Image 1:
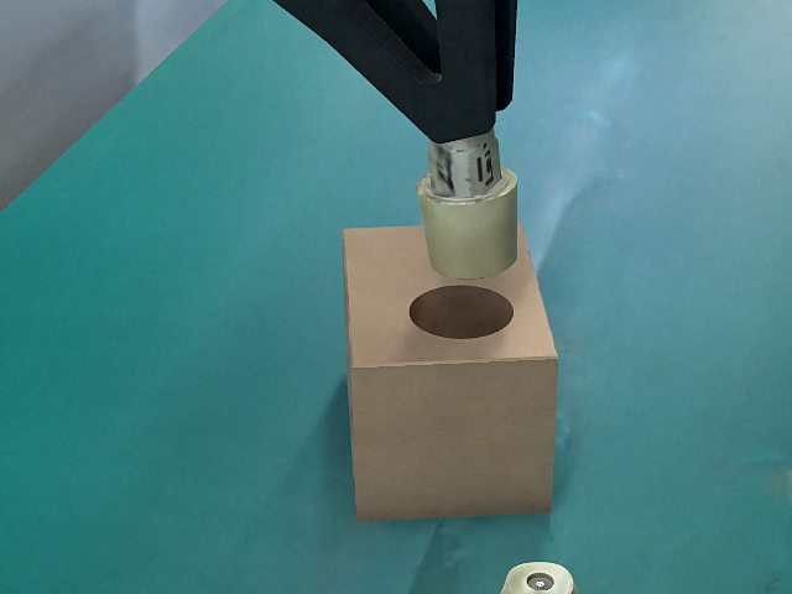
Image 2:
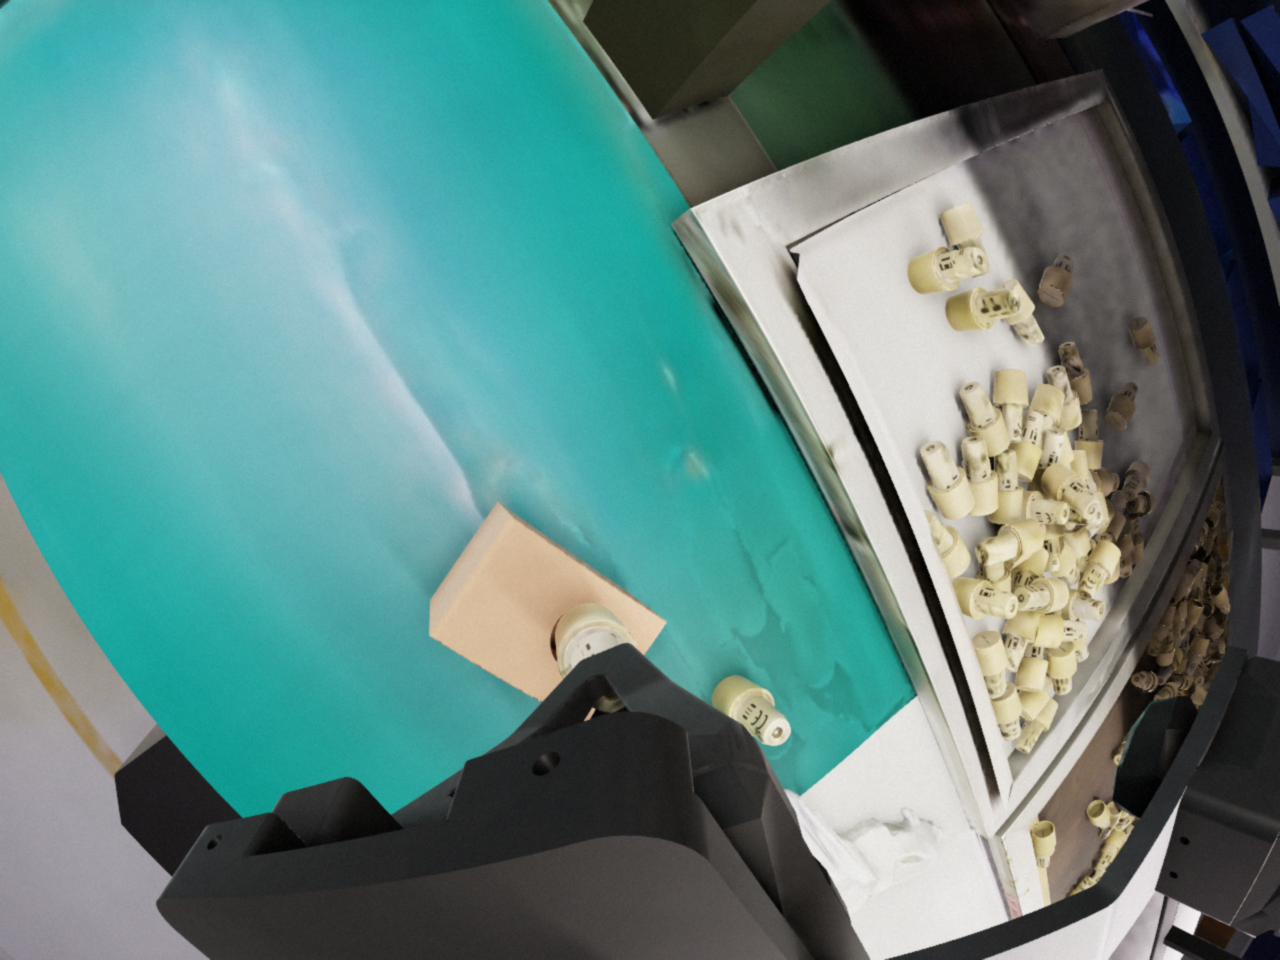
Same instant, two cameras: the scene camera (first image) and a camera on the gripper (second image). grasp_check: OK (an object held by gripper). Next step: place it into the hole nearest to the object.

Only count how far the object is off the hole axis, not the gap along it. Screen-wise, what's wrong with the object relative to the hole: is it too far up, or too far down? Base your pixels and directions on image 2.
It's too far up on the screen.
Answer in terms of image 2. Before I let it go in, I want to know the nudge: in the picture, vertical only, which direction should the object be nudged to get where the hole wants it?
Down
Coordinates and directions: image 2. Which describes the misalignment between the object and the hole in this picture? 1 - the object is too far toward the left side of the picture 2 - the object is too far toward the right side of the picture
1
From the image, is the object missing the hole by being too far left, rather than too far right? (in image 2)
Yes
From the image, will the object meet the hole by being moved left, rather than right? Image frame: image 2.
No
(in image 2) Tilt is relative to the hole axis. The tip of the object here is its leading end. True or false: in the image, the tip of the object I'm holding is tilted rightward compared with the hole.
True
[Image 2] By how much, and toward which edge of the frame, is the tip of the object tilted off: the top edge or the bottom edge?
2° toward the top edge
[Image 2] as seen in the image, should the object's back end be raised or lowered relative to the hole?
it should be raised.
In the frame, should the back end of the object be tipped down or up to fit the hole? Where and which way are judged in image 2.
up
